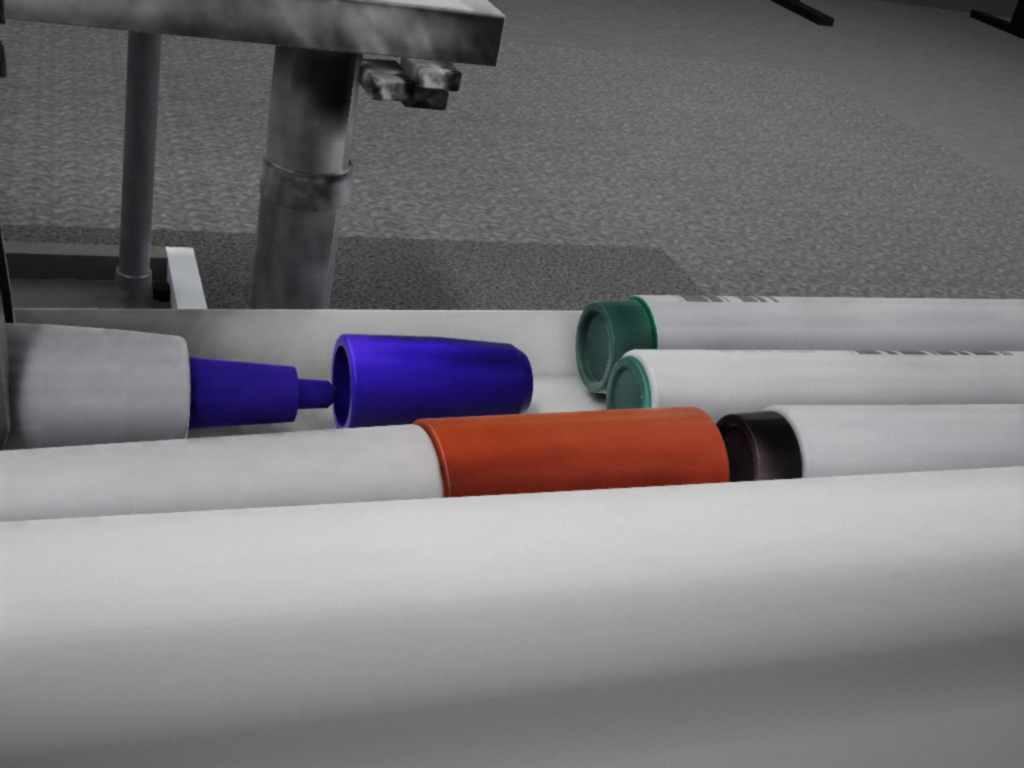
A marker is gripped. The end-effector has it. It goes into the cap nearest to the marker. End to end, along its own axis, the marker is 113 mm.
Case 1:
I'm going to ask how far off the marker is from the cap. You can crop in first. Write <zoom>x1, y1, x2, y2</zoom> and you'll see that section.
<zoom>90, 250, 400, 560</zoom>
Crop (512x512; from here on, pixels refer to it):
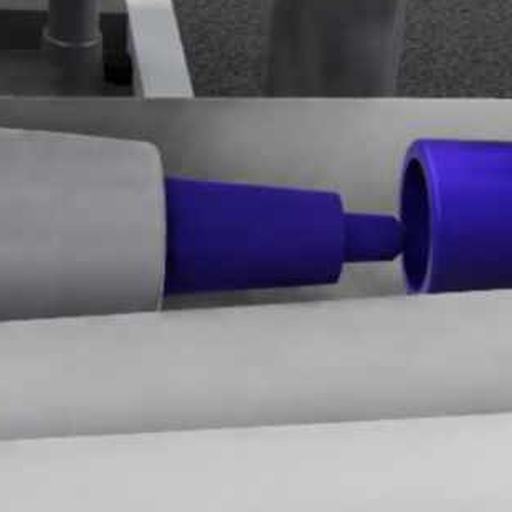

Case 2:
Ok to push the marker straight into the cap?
Not yet. Shift the marker 2.0 mm away from the viewer. Then slide it straight in.
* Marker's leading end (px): (414, 238)
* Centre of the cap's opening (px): (414, 225)
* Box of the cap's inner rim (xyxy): [400, 158, 430, 292]
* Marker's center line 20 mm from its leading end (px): (179, 236)
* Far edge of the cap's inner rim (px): (400, 225)
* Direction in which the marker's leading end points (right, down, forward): [0.93, 0.01, 0.38]

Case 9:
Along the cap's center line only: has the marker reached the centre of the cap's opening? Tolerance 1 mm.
Yes
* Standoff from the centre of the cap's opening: 0.5 mm
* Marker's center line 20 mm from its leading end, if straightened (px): (179, 243)
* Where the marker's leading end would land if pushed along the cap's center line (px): (420, 238)
